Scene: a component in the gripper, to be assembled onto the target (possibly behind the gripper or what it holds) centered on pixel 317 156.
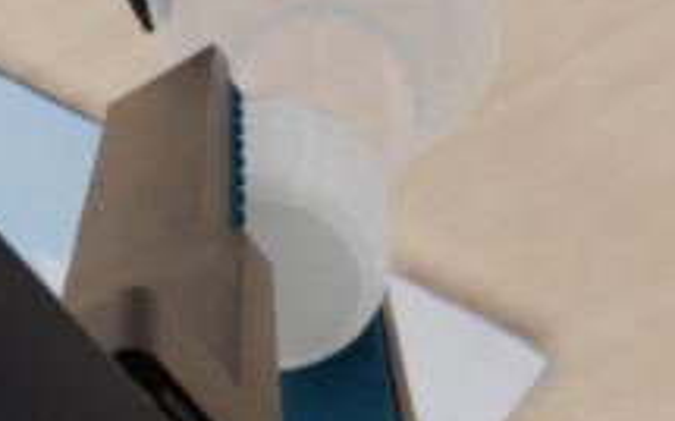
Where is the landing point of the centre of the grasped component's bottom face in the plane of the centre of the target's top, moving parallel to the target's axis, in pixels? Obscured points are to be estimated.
(268, 170)
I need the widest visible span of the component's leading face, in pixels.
227 px
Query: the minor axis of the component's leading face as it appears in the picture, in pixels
186 px
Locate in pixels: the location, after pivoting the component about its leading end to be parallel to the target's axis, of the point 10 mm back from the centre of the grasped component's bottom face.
(264, 221)
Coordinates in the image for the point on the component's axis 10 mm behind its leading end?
(263, 227)
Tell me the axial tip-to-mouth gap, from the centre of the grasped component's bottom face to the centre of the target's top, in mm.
4.3 mm
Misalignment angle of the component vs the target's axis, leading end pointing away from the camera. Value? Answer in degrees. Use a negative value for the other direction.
-5.7
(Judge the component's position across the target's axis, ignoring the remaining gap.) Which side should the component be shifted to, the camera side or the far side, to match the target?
The camera side, 2.6 mm.
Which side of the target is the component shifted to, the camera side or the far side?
The far side, 2.6 mm.
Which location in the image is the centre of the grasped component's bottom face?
(267, 185)
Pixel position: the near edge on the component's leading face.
(271, 87)
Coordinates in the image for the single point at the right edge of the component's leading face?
(380, 191)
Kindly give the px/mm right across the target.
7.1
